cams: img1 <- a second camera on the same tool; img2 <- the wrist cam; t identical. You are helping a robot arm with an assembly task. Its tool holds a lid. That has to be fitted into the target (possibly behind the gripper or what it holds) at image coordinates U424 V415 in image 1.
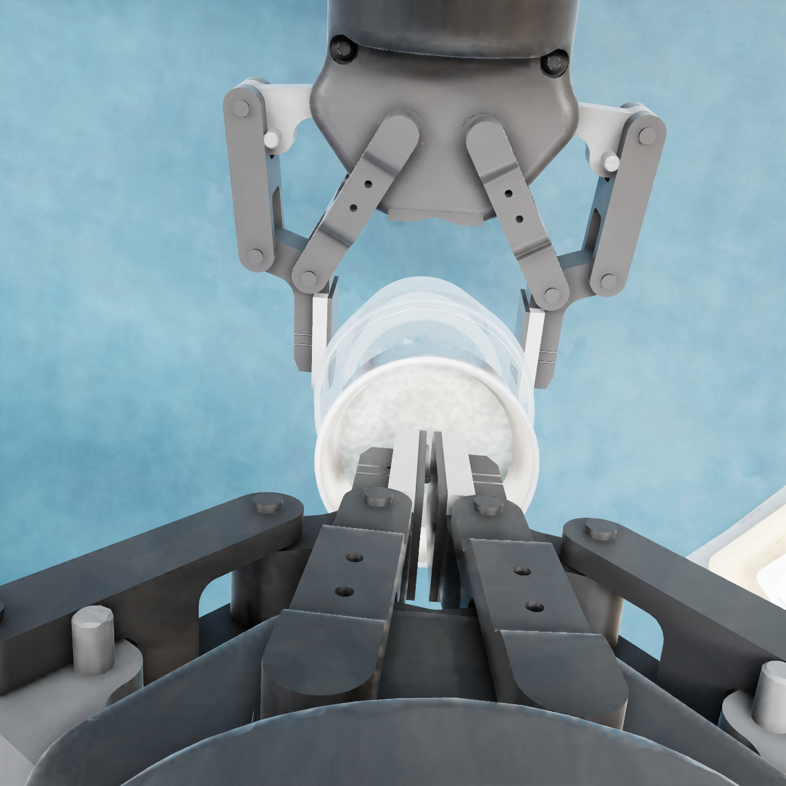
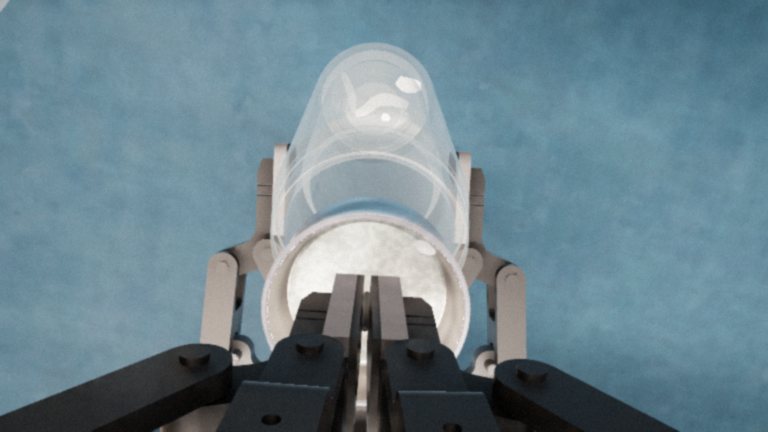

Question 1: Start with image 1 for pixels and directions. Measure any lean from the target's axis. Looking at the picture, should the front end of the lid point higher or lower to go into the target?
lower
